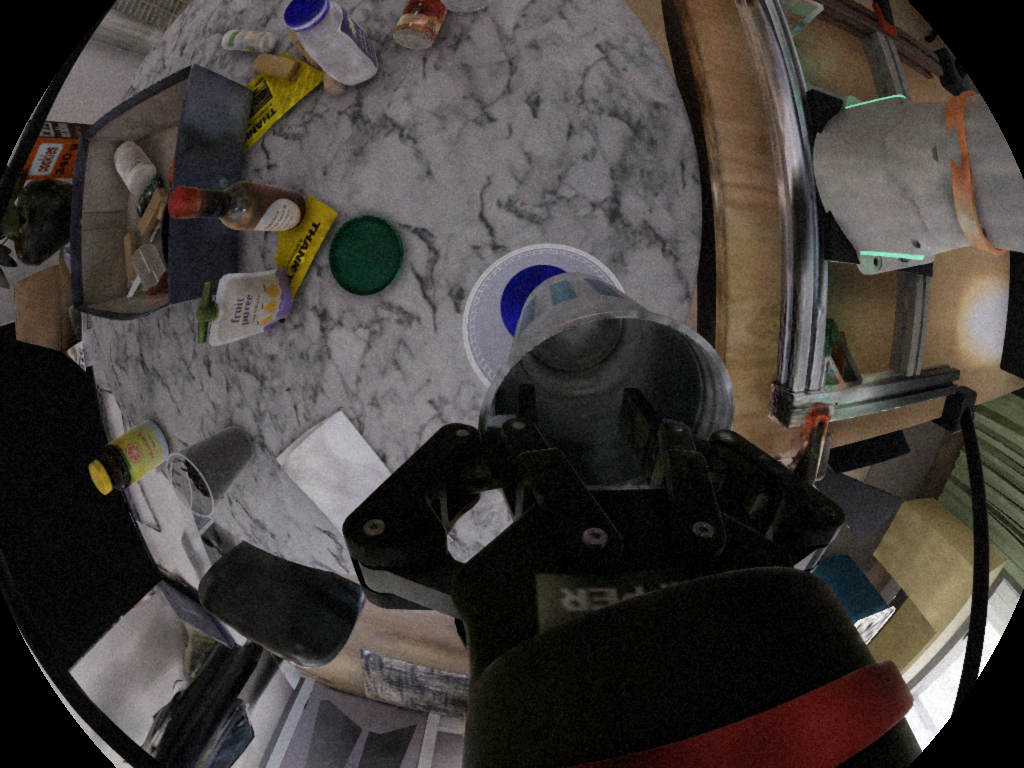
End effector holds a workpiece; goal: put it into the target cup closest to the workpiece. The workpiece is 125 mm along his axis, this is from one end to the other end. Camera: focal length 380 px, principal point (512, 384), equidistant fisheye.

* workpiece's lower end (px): (572, 322)
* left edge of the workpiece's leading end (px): (521, 321)
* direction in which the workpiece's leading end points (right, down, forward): [0.02, -0.49, 0.87]
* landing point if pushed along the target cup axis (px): (571, 320)
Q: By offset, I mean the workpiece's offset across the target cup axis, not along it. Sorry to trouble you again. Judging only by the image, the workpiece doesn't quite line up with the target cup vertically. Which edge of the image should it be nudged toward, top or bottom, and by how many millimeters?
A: Bottom, 7.5 mm
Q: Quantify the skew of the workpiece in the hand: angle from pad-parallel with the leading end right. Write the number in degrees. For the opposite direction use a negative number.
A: 1
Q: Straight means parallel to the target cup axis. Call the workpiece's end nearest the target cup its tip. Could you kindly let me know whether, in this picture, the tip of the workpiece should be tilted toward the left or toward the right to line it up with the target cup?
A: The tip should be tilted toward the right.
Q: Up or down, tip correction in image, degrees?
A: Down 11°
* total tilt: 11°
